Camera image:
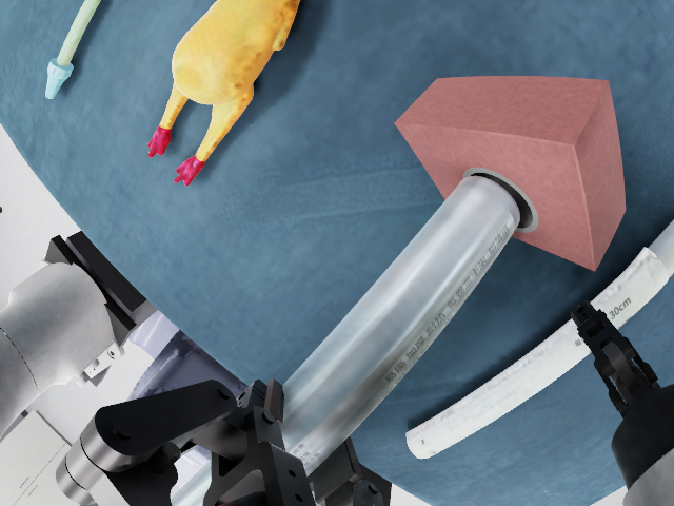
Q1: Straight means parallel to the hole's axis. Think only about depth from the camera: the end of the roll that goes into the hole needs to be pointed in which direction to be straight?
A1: Toward the camera
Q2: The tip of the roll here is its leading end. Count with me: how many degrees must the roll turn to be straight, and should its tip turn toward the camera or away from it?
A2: 7 degrees, toward the camera.
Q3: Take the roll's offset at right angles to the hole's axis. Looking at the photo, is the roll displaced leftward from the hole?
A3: Yes
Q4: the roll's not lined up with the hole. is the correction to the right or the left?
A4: to the right
